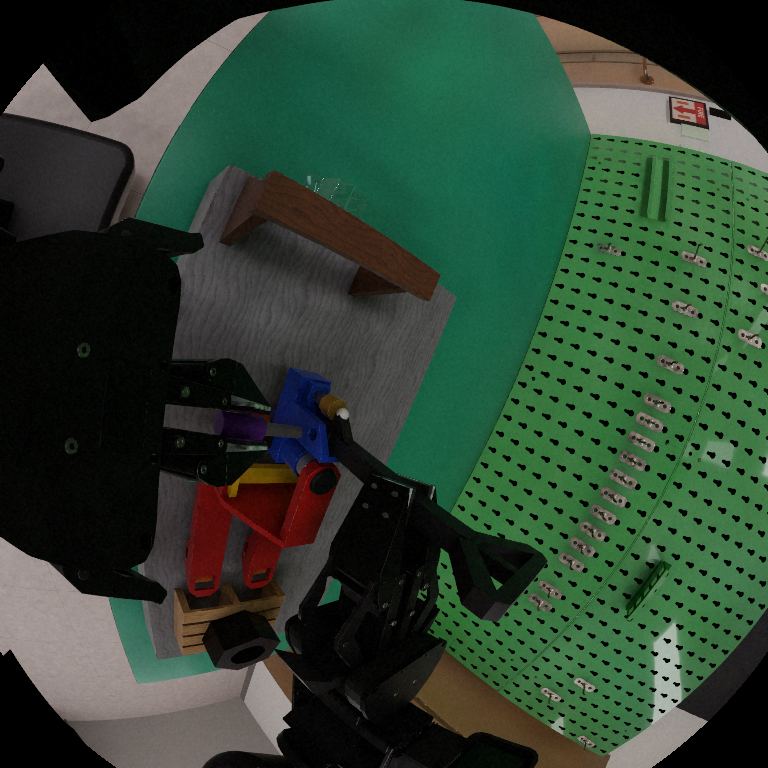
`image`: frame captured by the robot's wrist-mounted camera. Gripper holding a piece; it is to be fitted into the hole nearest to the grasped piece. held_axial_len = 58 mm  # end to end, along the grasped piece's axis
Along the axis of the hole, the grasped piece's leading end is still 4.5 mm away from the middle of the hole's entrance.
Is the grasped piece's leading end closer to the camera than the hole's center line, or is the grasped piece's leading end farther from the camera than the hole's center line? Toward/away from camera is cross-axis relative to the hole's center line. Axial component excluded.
farther
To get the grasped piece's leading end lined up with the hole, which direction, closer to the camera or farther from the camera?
closer
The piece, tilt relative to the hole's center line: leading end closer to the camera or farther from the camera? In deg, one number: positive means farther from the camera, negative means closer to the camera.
+5
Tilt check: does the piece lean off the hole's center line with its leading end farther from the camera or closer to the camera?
farther
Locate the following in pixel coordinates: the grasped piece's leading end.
(300, 432)
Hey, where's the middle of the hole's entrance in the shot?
(312, 434)
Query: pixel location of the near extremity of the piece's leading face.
(303, 432)
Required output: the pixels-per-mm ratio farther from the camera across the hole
0.9
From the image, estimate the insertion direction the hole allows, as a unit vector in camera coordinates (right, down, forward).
[0.68, 0.16, 0.71]
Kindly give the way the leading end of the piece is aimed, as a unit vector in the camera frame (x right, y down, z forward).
[0.61, 0.17, 0.77]
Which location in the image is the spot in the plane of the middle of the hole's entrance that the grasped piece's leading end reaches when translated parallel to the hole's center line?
(306, 432)
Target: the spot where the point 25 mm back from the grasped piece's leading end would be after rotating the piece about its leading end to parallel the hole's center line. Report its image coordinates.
(266, 429)
